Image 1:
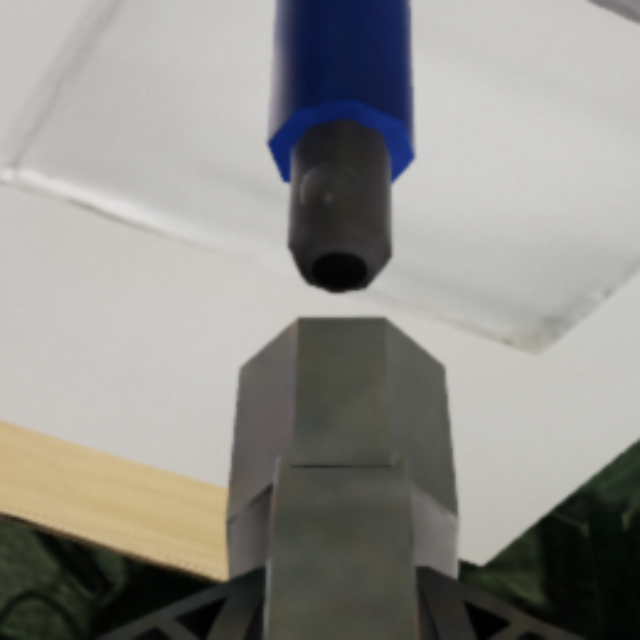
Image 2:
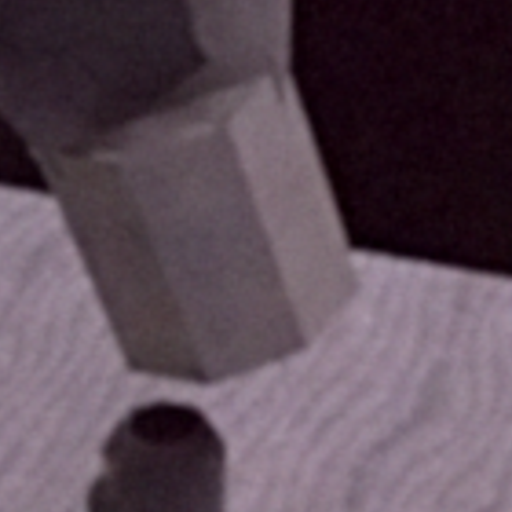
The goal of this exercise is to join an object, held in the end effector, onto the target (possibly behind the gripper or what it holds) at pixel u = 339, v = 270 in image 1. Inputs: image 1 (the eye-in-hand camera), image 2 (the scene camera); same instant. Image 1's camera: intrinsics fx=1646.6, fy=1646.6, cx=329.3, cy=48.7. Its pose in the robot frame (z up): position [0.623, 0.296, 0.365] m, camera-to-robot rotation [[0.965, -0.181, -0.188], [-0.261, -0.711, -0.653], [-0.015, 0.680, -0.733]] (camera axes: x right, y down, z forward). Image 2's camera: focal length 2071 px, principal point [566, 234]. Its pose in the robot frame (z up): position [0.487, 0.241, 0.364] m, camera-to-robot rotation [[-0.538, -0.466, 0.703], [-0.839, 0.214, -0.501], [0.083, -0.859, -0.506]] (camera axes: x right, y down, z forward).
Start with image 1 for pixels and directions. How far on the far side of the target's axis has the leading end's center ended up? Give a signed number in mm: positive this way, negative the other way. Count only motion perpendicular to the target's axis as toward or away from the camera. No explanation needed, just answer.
5.1
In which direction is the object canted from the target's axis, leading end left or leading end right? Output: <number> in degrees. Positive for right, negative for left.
-0.4
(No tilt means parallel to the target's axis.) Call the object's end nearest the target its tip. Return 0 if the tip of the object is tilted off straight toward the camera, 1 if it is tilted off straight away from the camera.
1
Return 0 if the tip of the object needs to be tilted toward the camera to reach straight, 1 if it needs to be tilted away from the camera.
0
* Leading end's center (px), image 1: [342, 399]
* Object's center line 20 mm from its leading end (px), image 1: [342, 581]
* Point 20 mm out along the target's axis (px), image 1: [336, 487]
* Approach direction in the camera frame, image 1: [0.02, -0.68, 0.73]
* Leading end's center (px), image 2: [237, 305]
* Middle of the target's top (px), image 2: [163, 423]
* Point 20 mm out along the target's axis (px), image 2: [159, 167]
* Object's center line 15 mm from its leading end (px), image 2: [166, 120]
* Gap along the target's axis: 8.8 mm
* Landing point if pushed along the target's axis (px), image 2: [237, 412]
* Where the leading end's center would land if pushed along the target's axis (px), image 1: [343, 310]
